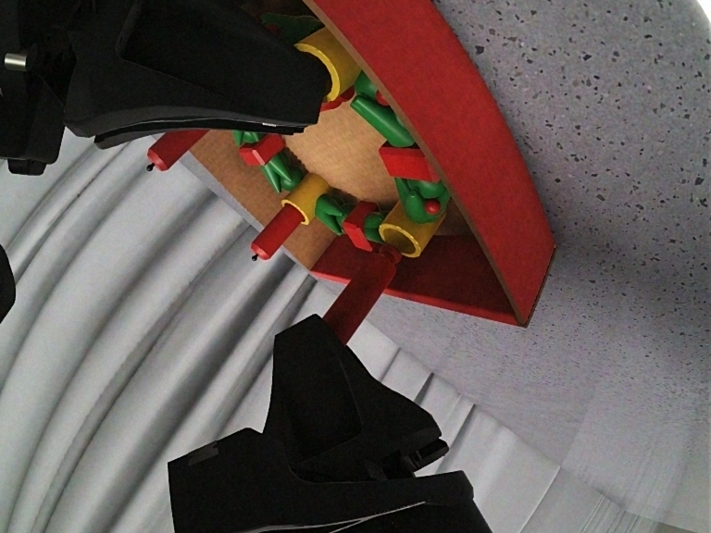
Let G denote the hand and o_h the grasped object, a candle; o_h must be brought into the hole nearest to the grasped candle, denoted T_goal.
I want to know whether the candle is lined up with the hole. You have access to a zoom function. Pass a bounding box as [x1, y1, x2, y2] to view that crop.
[330, 180, 450, 300]
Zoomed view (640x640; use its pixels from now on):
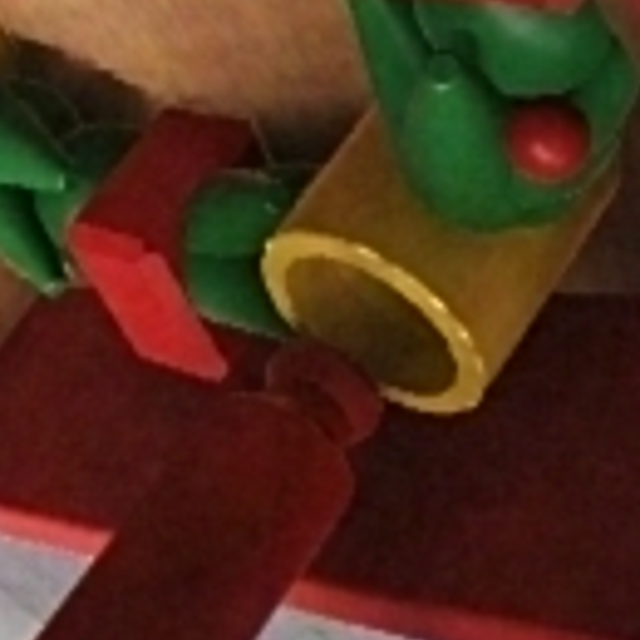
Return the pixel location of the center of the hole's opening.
(369, 327)
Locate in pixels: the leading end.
(333, 379)
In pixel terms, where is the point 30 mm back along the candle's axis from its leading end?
(165, 614)
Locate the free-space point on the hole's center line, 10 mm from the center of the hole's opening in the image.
(310, 410)
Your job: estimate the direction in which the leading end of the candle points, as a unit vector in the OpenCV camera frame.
[0.55, -0.71, 0.43]
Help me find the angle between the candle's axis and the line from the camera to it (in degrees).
58°
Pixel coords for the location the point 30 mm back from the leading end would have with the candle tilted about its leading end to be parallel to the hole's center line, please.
(156, 625)
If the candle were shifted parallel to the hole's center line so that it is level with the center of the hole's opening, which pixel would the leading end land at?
(339, 370)
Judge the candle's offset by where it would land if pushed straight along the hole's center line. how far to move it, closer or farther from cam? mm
closer, 11.7 mm
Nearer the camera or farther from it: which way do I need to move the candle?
Nearer the camera.
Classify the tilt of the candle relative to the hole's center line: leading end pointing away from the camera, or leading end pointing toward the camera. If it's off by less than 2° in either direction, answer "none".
away
